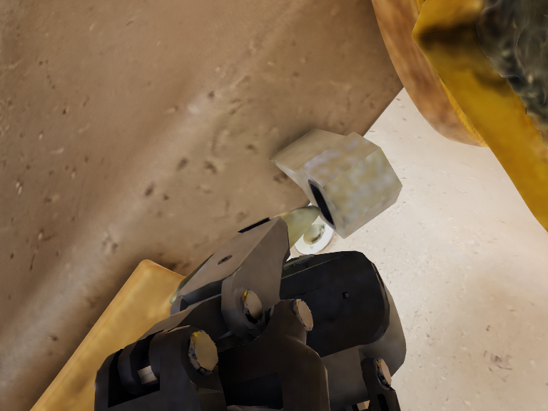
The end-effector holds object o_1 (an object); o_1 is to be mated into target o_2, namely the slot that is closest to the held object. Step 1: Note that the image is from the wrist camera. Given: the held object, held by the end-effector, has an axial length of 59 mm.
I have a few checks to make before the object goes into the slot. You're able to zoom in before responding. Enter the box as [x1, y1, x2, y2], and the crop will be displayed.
[270, 170, 370, 270]
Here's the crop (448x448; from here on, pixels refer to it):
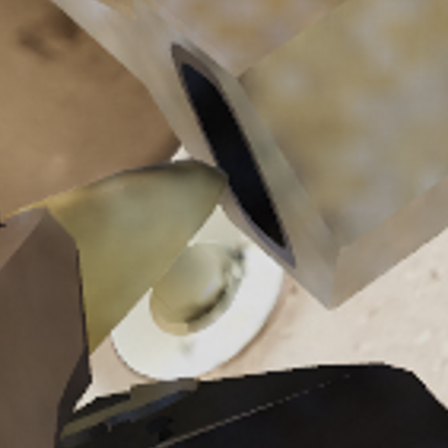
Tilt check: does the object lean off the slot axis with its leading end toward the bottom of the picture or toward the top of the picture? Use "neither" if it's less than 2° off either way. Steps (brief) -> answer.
Leading end at [223, 168]
10 mm back along its center line: [117, 240]
If it were straight, that would be at [118, 241]
The difference has a component of 1.3 px toward the top of the picture
At about 13.13 px/mm, that's 1.3 / 13.13 = 0.1 mm
Its back end leans asin(0.1 / 10) = 1° that way, so its leading end points toward the bottom of the picture
Answer: neither
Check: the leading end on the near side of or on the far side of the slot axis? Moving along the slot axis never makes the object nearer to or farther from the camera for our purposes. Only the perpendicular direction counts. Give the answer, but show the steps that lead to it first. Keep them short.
Leading end at [223, 168], slot at [232, 154]
Gap along the axis ≈ 0.6 mm
Pushed straight in, it lands at [229, 163]
Its miss has a component of 7.3 px to the far side
Scale that way ≈ 3.1 px/mm
Offset = 7.3 / 3.1 = 2.4 mm
Answer: Far side
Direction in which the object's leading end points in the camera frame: [0.82, -0.55, 0.15]
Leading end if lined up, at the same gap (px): [225, 159]
